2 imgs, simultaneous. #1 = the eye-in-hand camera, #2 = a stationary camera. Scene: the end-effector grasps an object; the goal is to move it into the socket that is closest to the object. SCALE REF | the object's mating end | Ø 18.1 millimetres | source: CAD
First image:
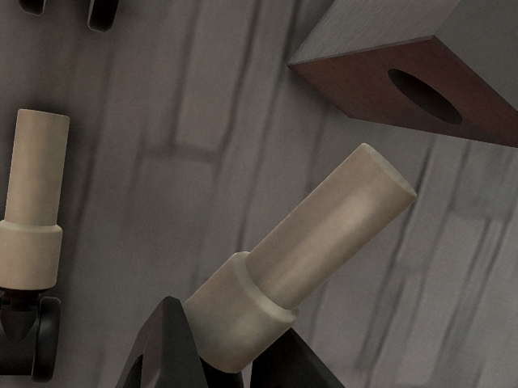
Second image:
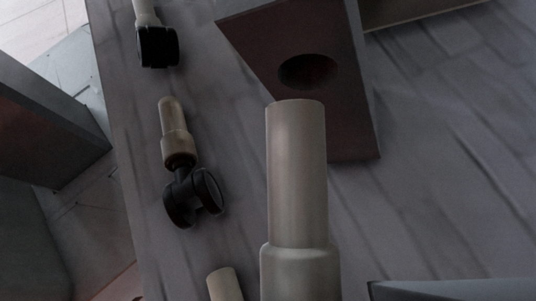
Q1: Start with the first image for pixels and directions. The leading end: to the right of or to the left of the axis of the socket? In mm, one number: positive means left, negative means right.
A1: -3.8
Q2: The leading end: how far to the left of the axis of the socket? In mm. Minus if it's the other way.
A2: -3.8
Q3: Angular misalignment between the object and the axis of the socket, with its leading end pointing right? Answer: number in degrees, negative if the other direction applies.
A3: +8
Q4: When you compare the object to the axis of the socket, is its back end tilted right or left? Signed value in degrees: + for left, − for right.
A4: +8
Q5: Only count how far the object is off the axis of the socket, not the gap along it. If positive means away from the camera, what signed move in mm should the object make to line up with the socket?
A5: +11.7 mm
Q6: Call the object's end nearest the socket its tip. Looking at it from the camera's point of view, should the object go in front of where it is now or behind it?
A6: behind
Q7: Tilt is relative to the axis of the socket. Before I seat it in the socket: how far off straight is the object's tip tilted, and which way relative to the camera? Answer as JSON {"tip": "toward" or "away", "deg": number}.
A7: {"tip": "toward", "deg": 13}
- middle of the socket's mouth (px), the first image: [424, 97]
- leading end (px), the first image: [391, 169]
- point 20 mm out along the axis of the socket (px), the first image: [368, 168]
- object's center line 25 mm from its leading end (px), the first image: [305, 249]
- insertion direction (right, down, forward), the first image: [0.61, -0.79, -0.06]
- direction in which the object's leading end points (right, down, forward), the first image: [0.67, -0.68, -0.29]
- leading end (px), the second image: [294, 106]
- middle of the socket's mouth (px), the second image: [307, 73]
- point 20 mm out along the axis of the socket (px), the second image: [309, 129]
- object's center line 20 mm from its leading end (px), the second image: [296, 180]
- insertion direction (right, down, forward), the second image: [0.02, -0.93, 0.36]
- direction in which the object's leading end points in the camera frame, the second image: [-0.02, -0.99, 0.10]
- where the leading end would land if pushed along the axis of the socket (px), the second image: [293, 50]
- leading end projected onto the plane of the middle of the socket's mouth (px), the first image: [448, 96]
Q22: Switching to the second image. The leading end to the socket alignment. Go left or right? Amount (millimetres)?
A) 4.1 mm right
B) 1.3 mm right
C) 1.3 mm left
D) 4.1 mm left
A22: A
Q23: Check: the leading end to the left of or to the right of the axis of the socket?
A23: left
